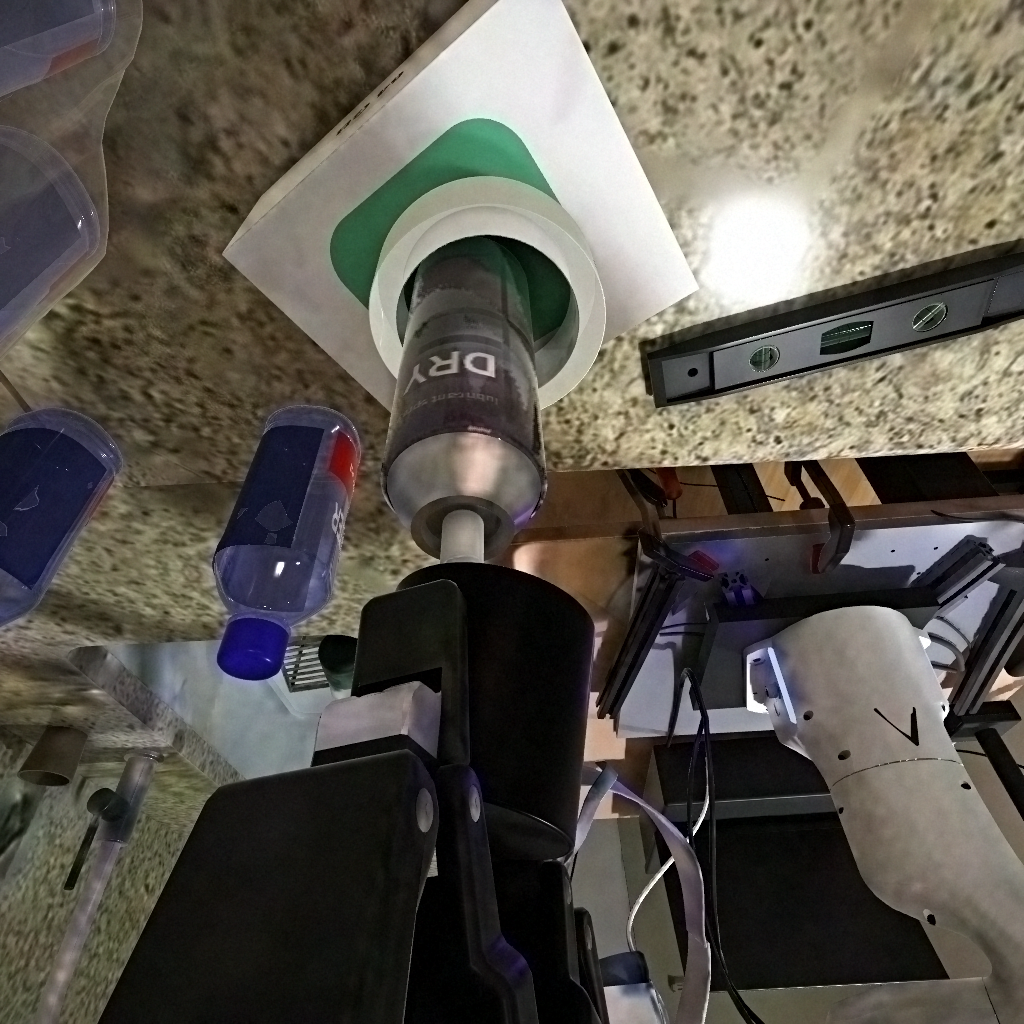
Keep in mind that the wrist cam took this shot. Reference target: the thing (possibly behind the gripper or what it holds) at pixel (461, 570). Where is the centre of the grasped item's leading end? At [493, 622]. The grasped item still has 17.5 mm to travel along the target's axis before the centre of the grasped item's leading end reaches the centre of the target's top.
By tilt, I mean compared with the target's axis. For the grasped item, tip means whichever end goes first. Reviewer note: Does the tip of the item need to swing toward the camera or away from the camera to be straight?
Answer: The tip needs to swing 2.8° away from the camera.

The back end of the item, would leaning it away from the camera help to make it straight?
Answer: No

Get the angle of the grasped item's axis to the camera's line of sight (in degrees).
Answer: 60.9 degrees

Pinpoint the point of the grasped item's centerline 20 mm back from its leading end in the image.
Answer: [476, 697]

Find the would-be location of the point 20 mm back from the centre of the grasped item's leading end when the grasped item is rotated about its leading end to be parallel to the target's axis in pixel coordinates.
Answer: [493, 697]

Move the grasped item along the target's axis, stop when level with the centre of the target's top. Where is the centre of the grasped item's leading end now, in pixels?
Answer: [492, 566]

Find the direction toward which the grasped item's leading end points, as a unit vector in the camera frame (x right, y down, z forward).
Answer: [0.18, -0.75, 0.64]

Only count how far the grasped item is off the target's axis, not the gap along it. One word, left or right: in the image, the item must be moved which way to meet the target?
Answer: left

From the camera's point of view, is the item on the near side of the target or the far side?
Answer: The near side.

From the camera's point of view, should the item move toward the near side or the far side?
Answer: Toward the far side.

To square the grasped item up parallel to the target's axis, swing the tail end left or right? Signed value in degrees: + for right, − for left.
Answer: 11.7

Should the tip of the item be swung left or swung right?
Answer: It should be swung left.
